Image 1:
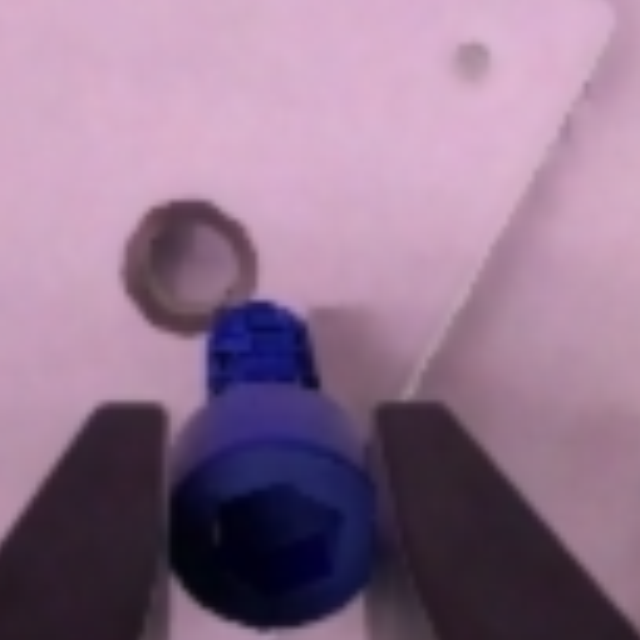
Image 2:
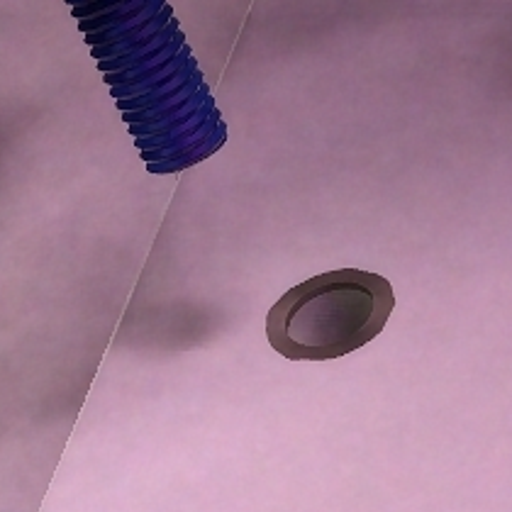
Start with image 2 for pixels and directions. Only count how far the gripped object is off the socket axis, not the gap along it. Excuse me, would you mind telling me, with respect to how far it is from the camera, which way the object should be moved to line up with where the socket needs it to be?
Nearer the camera

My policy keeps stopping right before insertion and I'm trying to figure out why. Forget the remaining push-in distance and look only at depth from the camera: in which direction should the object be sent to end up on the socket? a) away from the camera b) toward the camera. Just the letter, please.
b

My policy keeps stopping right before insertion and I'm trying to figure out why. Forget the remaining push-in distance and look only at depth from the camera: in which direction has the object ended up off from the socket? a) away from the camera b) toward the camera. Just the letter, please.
a

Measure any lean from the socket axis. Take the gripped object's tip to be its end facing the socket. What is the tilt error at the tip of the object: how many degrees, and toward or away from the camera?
13° toward the camera

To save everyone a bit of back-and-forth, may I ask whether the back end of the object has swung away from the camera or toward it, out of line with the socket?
Away

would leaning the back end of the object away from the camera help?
no

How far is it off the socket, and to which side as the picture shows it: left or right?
6.1 mm to the left

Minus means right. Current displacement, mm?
6.1 mm

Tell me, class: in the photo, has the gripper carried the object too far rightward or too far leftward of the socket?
It has carried it too far leftward.
